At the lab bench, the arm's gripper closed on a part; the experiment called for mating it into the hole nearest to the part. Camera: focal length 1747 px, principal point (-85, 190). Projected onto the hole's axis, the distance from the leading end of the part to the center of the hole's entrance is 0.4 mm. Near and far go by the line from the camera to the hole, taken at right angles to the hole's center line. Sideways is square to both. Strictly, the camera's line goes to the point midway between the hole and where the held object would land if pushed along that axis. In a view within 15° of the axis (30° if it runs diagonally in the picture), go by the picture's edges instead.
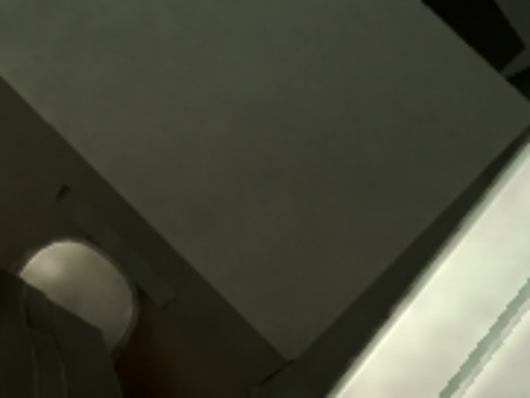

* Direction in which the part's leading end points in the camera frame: [0.59, -0.75, 0.30]
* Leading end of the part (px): (105, 256)
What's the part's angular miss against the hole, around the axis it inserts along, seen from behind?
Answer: 8 degrees clockwise
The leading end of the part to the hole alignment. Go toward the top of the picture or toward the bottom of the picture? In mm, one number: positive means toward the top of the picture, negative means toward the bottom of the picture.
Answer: 0.0
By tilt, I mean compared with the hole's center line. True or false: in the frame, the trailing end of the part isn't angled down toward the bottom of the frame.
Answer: False
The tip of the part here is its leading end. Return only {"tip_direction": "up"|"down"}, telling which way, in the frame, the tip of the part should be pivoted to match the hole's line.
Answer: {"tip_direction": "down"}
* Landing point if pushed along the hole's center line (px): (109, 252)
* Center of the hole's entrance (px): (114, 246)
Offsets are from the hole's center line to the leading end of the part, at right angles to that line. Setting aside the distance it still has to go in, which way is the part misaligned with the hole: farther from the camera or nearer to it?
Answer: Farther
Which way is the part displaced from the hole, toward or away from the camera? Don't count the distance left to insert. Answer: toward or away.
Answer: away
